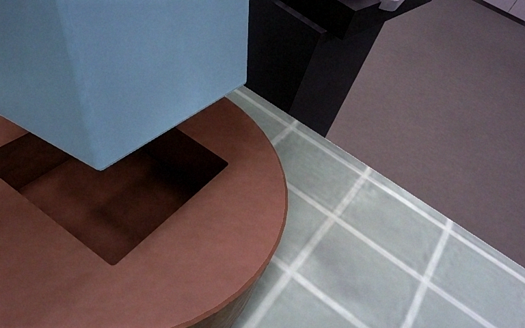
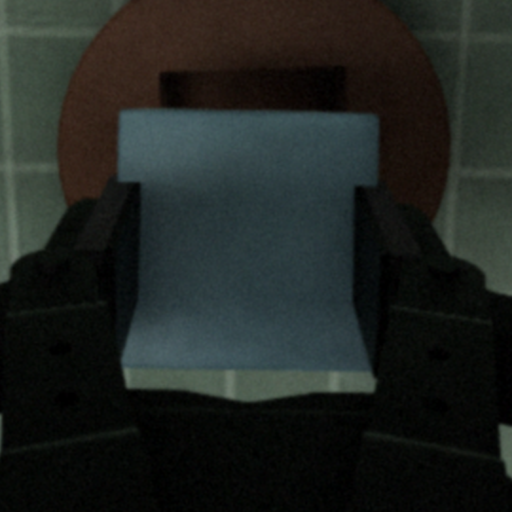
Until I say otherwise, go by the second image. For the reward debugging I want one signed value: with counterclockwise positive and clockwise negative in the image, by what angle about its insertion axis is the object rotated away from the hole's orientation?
-3.0°

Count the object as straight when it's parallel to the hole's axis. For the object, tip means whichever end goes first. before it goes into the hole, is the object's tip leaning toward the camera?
no

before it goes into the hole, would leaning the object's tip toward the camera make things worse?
no

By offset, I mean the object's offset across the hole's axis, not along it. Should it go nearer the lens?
Yes

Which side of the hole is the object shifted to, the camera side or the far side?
The far side, 2.4 mm.

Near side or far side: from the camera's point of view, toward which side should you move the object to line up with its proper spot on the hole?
Near side

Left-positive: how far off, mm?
3.9 mm
